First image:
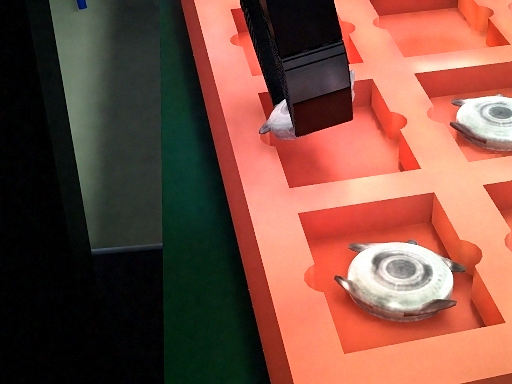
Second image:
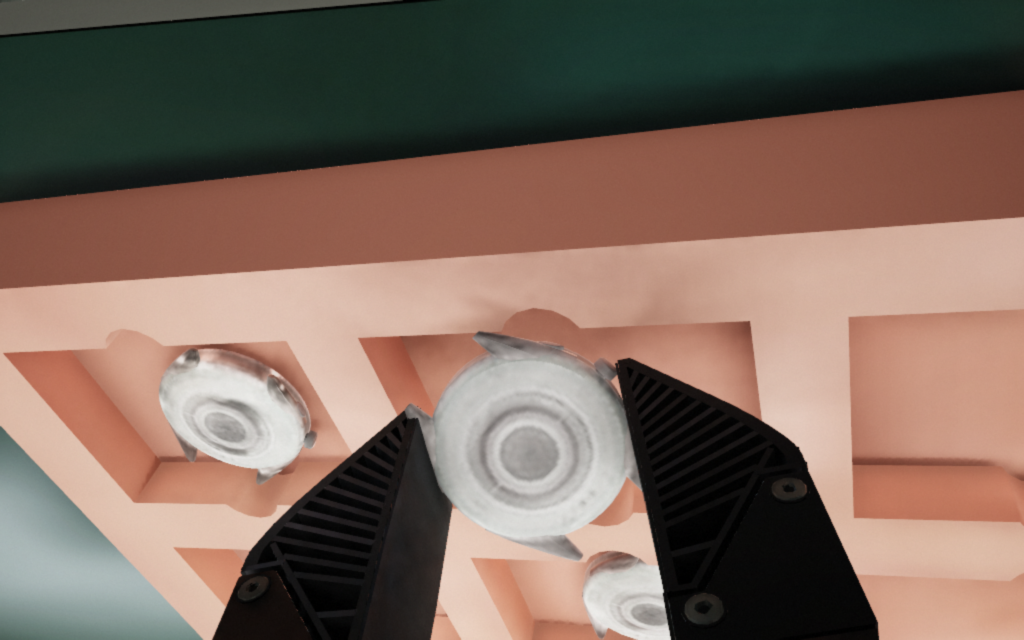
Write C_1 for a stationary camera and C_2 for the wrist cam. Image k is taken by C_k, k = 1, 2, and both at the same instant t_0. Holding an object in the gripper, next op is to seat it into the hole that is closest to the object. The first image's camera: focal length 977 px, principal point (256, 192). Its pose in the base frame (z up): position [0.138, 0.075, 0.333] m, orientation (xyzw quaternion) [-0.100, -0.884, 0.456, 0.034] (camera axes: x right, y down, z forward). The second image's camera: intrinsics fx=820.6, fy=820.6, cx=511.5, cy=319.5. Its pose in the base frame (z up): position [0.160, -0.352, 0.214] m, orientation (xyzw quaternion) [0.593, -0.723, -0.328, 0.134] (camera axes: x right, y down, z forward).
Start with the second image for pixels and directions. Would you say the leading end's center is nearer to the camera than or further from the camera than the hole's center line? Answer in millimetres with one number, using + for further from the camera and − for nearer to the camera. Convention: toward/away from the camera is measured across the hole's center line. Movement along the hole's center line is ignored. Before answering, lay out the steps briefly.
The second image: leading end at (531, 434), hole at (572, 427)
The first image: leading end at (314, 116), hole at (334, 129)
Let g be the gap along the axis, d the offset away from the second image's camera, and s the offset to the right in the second image
s ≈ -8.5 mm
In the second image it looks 3.2 mm out along the axis: 0.74 g + 0.67 d + 0.02 s = 3.2
In the first image it looks -9.0 mm across the axis (right is positive): 1.0 d + 0.1 s = -9.0
Solving: g = 11.9 mm, d = -8.2 mm
Answer: -8.2

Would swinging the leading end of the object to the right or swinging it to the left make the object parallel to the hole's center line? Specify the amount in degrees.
4° right

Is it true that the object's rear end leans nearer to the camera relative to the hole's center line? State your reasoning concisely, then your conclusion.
If it were straight, the object would be seen about 49° from end-on
It's seen about 21° from end-on
Its rear end leans 49 - 21 = 28° nearer to the camera, so its leading end points further from the camera
Answer: yes

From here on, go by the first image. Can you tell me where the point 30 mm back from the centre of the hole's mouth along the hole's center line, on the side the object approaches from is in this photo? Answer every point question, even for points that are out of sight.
(335, 73)

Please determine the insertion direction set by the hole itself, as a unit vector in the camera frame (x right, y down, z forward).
[0.03, 0.81, 0.58]

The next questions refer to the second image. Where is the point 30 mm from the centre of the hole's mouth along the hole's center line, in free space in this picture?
(551, 536)

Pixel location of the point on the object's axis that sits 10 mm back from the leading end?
(529, 453)

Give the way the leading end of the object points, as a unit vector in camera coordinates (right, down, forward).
[0.06, -0.23, 0.97]

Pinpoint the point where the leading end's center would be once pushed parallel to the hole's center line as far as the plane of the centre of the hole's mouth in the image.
(540, 395)

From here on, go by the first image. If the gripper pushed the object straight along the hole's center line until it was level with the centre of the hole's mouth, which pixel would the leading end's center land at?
(314, 138)
